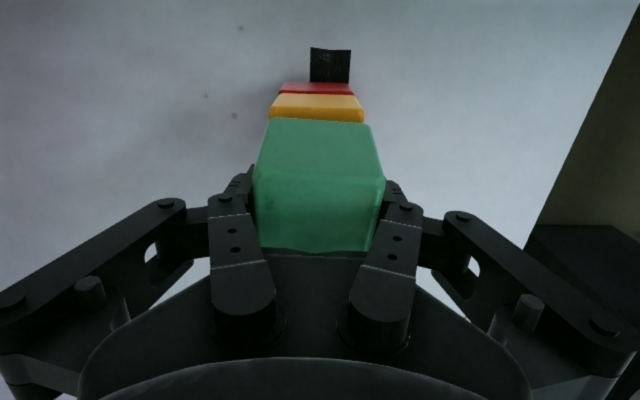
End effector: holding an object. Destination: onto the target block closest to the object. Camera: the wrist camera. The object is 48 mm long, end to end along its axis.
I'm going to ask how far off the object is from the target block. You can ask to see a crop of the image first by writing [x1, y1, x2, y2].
[210, 80, 400, 270]
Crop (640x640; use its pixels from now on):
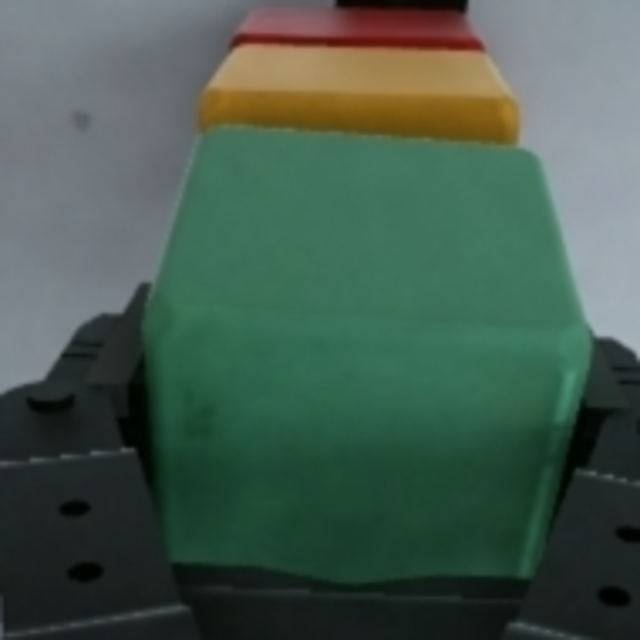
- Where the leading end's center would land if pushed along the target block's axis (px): (360, 265)
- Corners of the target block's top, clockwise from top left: (197, 94), (521, 102), (496, 393), (210, 387)
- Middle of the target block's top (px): (356, 253)

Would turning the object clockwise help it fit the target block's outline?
No.

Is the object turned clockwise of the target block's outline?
Yes.

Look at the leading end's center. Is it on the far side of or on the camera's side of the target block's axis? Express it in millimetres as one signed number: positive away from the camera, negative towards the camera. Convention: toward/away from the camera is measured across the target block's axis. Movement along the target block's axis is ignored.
2.0

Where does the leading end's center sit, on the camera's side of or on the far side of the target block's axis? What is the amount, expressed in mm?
Far side, 2.0 mm

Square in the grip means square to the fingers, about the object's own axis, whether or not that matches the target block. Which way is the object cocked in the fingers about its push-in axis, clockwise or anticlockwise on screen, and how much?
clockwise, 2°

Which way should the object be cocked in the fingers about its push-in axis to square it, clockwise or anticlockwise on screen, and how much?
anticlockwise, 2°
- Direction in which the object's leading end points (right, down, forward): [0.00, -0.62, 0.78]
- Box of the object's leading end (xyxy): [199, 118, 542, 411]

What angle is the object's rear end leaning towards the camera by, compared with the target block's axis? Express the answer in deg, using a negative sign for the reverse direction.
-12

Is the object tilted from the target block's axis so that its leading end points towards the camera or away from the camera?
Towards
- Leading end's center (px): (360, 278)
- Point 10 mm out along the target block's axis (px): (356, 275)
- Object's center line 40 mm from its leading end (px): (356, 452)
